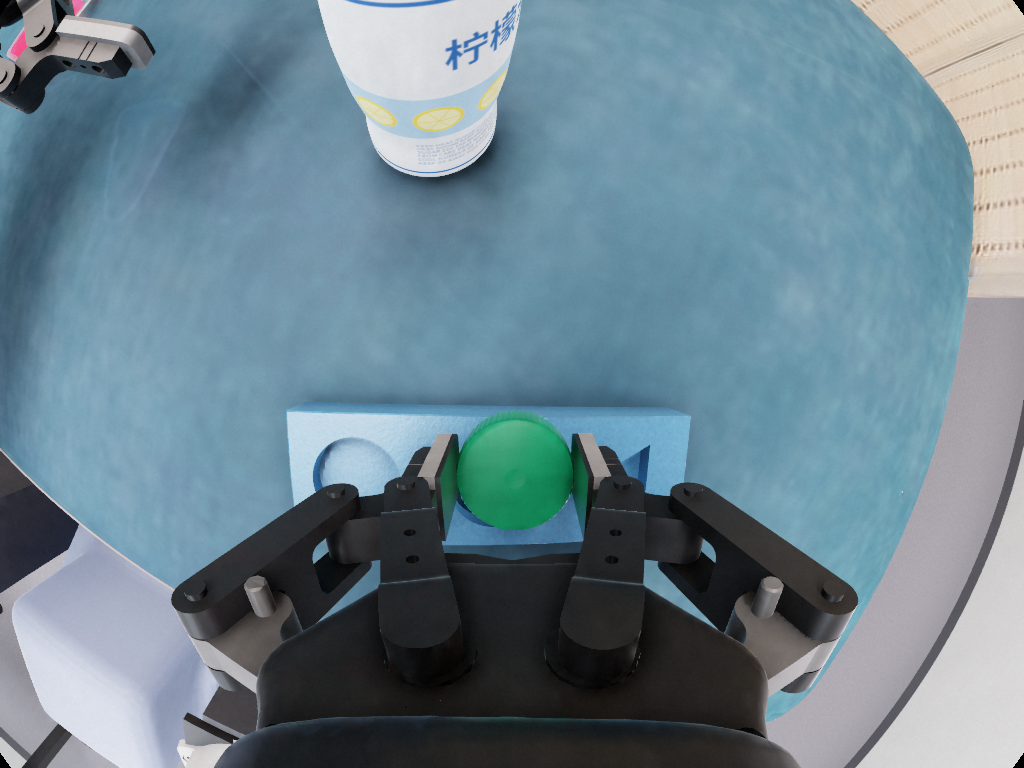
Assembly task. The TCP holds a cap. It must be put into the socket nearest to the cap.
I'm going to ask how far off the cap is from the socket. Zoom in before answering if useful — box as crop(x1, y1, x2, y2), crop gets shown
crop(340, 270, 620, 550)
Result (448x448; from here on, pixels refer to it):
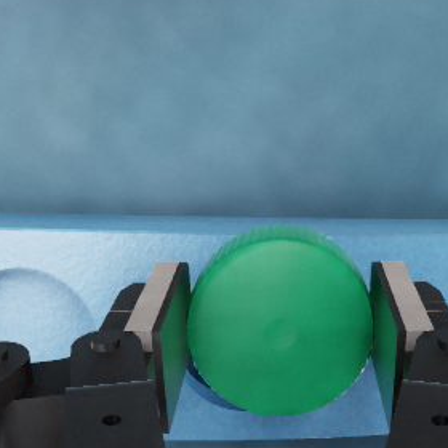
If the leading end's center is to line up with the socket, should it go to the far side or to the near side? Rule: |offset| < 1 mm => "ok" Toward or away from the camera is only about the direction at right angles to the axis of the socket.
far side
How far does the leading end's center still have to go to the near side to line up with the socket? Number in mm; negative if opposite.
-17
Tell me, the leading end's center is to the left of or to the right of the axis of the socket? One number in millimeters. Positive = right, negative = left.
11
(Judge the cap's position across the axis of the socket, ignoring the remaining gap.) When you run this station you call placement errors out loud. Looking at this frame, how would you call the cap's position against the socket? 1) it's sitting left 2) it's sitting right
2
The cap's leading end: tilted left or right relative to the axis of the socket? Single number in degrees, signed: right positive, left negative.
6.9
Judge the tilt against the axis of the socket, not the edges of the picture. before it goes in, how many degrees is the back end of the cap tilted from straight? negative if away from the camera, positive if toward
+2.9°
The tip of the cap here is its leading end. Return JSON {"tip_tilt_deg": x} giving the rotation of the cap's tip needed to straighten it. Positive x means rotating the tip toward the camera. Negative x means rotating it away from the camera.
{"tip_tilt_deg": 2.9}
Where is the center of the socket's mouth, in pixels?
x=248, y=344
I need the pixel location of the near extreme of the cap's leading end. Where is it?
x=253, y=227
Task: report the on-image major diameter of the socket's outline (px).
148 px
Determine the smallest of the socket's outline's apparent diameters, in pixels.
137 px
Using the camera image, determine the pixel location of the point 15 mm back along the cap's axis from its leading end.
x=280, y=330
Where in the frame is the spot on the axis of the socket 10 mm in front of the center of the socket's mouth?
x=251, y=356
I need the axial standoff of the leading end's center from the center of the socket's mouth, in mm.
32 mm
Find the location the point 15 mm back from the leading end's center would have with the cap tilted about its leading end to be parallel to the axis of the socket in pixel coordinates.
x=289, y=330
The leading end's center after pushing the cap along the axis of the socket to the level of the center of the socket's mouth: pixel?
x=265, y=278
